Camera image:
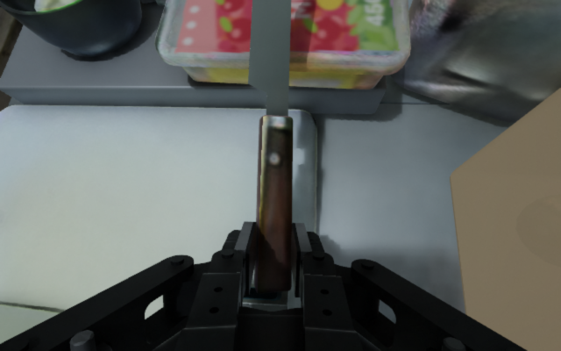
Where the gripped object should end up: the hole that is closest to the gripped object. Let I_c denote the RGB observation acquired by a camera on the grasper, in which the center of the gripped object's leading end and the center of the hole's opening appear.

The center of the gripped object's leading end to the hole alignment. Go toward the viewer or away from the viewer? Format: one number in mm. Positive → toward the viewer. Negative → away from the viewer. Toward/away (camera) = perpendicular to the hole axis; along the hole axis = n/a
0.0
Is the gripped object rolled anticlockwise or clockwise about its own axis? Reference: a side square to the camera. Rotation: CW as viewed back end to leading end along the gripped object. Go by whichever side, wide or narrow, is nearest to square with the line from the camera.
anticlockwise
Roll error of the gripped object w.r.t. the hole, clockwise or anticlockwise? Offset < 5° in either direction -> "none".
anticlockwise
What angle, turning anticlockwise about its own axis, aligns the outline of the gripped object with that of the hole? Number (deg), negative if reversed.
-18
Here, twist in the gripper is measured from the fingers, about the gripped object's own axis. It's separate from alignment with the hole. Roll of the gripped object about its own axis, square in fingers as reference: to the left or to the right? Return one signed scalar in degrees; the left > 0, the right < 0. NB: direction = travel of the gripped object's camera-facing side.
-13
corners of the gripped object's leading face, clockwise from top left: (254, 286), (287, 283), (291, 292), (256, 295)
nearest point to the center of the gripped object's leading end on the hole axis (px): (258, 289)
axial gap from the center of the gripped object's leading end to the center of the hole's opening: 2.1 mm
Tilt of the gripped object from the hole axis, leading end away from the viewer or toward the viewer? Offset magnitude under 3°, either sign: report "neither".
neither
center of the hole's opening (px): (258, 293)
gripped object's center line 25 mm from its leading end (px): (273, 247)
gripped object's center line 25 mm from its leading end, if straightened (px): (273, 246)
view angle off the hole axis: 63°
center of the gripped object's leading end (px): (272, 289)
